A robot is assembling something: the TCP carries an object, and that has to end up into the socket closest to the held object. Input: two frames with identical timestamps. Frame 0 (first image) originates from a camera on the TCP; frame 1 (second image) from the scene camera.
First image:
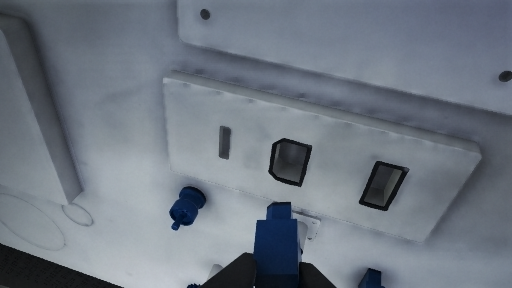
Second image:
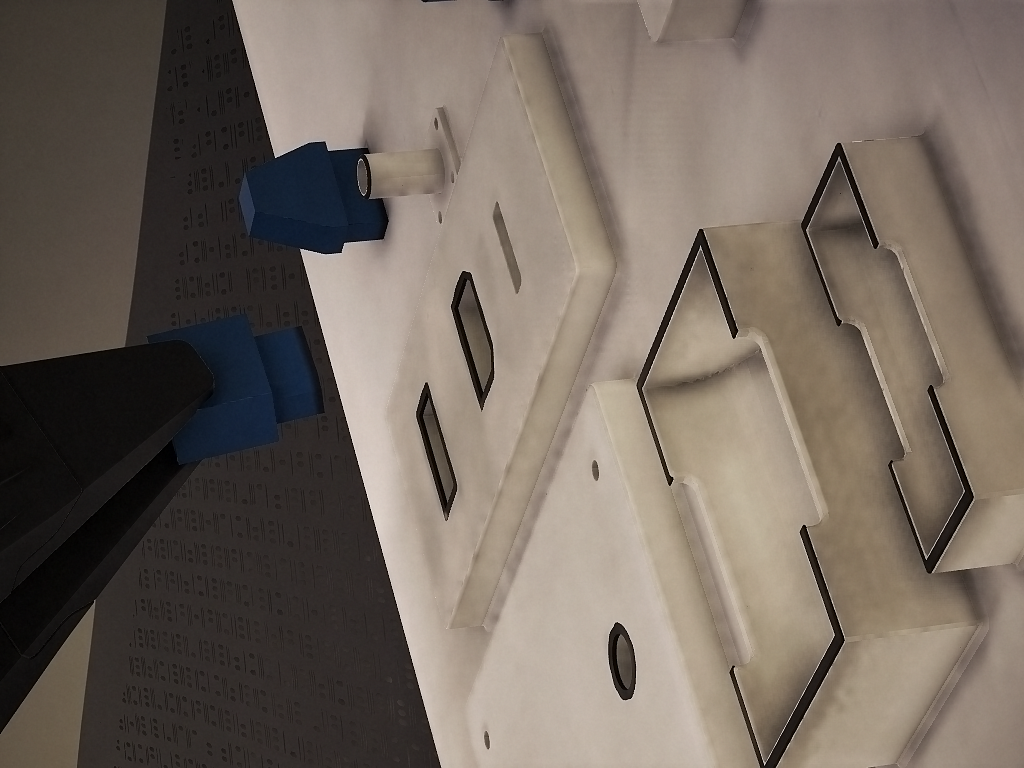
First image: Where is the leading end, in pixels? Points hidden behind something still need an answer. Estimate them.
(281, 219)
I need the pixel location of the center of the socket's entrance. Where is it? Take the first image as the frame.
(288, 162)
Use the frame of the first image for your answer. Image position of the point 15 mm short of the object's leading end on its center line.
(279, 258)
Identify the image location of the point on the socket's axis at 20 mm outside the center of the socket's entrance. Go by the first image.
(276, 198)
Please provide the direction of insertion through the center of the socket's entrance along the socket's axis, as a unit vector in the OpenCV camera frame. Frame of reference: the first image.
[0.28, -0.59, 0.76]
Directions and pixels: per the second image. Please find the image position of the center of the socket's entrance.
(473, 334)
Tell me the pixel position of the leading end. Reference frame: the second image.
(311, 365)
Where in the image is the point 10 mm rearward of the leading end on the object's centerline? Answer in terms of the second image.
(256, 378)
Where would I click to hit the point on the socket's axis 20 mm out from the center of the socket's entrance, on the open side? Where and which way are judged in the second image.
(364, 345)
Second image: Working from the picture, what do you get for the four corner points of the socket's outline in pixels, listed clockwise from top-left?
(466, 269), (494, 361), (481, 399), (454, 308)
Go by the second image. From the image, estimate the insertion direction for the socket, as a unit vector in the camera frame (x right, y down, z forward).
[0.95, -0.10, 0.30]
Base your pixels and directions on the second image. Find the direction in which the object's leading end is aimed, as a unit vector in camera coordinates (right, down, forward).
[0.96, -0.23, 0.15]
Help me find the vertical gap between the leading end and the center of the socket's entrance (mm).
29 mm
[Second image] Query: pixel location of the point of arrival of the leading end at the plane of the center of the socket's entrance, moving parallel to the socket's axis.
(470, 349)
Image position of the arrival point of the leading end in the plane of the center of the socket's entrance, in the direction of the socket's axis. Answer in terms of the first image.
(297, 164)
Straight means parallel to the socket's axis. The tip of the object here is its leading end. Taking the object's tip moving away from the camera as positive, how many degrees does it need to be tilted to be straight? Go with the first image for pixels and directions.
-2°
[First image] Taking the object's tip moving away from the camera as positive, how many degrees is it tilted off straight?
2°
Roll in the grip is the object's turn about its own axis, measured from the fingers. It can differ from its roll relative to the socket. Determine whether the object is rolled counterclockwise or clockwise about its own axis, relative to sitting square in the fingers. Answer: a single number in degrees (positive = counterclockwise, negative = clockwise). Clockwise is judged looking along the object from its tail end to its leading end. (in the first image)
15
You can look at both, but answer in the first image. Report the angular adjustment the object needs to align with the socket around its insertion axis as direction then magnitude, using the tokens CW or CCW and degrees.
CW 15
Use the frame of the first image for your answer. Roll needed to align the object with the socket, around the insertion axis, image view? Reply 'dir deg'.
cw 15
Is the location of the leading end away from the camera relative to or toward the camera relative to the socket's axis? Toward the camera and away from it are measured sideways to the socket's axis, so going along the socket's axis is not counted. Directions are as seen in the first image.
Toward
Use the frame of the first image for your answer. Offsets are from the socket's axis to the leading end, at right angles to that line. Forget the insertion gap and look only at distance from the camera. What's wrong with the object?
Too close to the camera.
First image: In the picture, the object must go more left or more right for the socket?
More left
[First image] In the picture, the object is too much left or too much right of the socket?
Too much right
